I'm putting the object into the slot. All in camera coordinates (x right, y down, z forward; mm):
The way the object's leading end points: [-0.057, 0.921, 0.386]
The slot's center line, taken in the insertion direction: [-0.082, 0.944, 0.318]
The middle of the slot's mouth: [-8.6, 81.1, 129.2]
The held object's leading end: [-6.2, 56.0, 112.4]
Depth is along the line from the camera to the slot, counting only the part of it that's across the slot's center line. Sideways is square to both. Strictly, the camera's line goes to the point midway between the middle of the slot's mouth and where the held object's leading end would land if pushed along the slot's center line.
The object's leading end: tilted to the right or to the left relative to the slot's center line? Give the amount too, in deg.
1° right
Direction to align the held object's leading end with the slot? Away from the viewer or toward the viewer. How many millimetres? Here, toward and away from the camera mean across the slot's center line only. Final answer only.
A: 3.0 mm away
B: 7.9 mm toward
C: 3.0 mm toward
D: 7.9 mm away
D
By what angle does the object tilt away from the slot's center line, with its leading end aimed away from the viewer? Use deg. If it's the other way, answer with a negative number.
4
